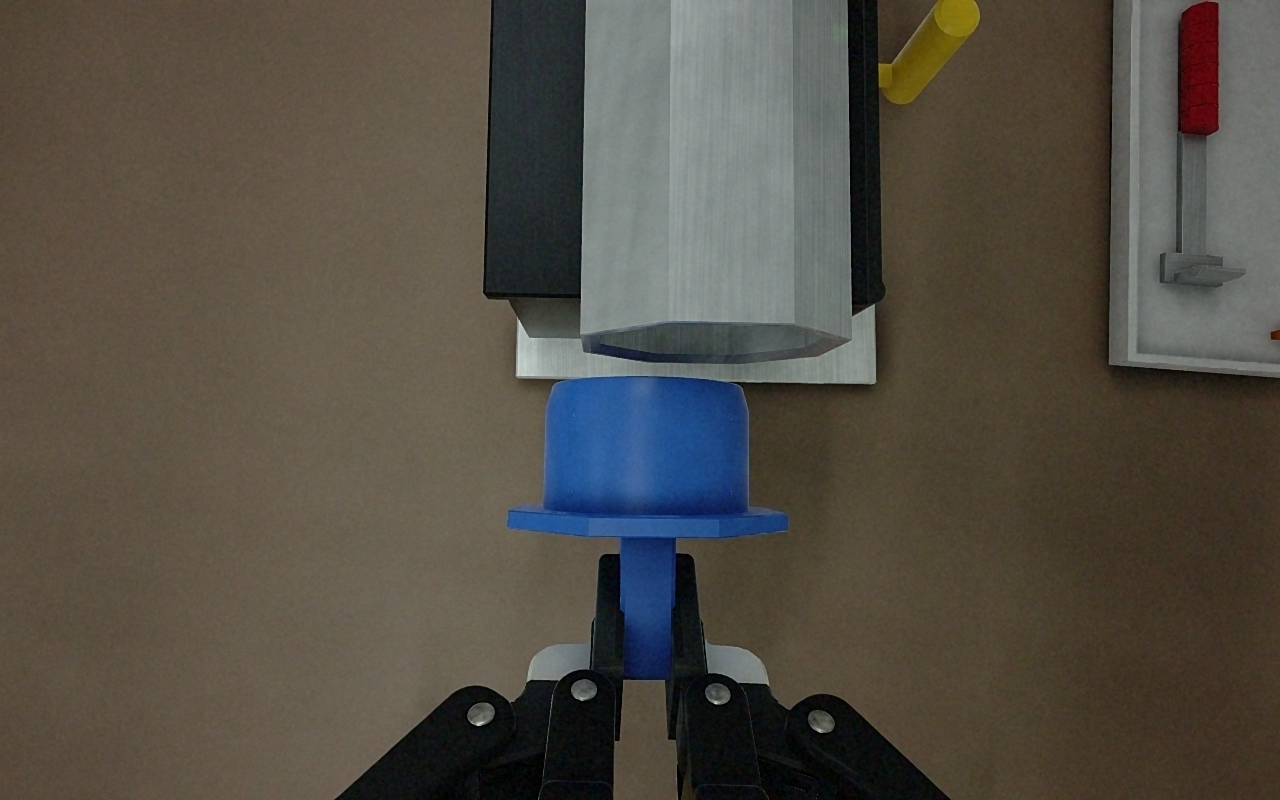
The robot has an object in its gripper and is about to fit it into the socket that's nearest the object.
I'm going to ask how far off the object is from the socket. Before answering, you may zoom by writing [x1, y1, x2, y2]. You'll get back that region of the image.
[350, 160, 990, 800]
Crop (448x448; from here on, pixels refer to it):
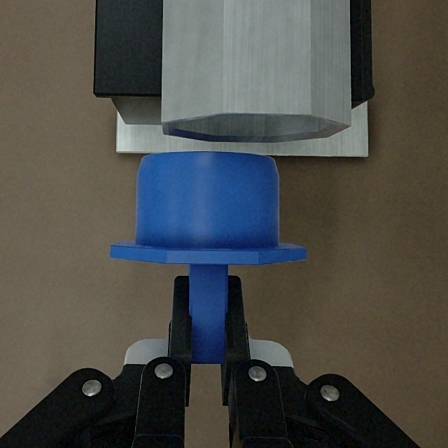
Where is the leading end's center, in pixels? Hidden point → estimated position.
[208, 159]
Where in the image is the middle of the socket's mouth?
[251, 130]
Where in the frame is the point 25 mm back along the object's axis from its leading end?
[207, 232]
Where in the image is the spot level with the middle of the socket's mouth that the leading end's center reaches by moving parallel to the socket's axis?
[208, 135]
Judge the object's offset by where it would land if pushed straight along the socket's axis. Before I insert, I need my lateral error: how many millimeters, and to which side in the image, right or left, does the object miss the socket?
14.4 mm, left
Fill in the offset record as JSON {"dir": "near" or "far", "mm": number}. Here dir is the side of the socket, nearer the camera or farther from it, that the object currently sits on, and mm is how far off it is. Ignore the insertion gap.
{"dir": "far", "mm": 10.2}
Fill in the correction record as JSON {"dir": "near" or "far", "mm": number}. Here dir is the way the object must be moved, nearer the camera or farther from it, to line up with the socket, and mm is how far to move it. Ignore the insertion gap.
{"dir": "near", "mm": 10.2}
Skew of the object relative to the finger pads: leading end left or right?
Left
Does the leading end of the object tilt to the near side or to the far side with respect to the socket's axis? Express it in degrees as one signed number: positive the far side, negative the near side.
1
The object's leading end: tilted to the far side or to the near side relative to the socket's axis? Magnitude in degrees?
1 deg to the far side
